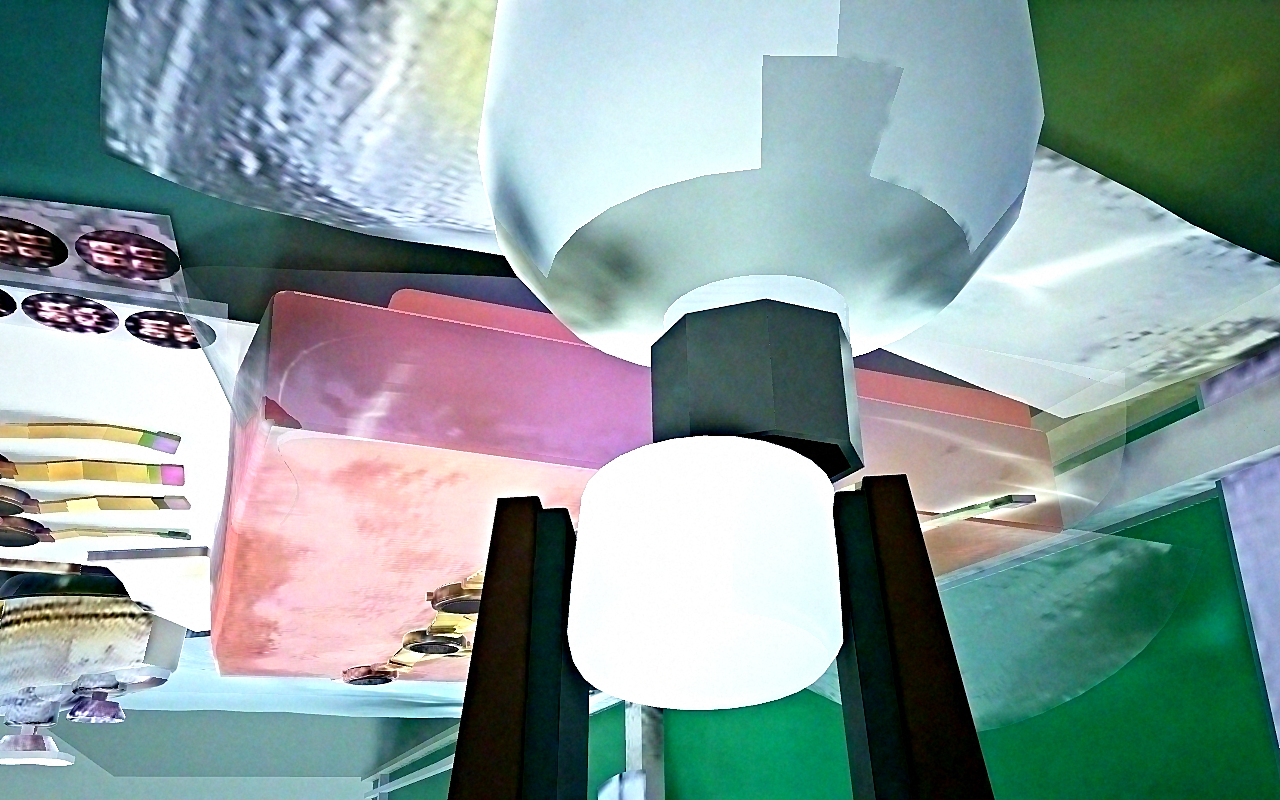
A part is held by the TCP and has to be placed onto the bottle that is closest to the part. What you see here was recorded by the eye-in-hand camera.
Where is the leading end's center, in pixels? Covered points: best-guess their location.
[707, 506]

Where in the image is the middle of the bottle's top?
[760, 467]

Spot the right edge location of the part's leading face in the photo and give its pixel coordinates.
[835, 500]

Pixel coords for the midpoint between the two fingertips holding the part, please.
[704, 551]

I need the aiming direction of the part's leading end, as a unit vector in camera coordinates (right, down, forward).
[0.00, -0.81, 0.59]

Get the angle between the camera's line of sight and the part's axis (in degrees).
59°

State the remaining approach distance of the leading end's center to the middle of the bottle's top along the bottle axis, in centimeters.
0.41 cm

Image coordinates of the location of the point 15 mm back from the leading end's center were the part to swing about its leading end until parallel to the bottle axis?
[713, 643]

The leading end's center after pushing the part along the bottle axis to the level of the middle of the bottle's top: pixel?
[705, 471]

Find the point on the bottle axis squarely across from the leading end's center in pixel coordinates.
[763, 502]

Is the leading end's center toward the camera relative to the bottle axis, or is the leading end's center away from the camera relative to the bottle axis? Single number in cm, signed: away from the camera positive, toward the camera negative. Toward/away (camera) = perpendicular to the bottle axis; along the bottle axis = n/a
0.05

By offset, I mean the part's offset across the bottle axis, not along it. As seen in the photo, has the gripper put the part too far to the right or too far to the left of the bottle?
It has put it too far to the left.

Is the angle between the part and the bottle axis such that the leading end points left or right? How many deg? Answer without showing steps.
0°

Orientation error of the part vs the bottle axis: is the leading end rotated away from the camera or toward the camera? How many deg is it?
Away, 14°

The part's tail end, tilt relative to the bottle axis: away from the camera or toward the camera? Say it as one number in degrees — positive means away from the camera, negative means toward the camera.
-14
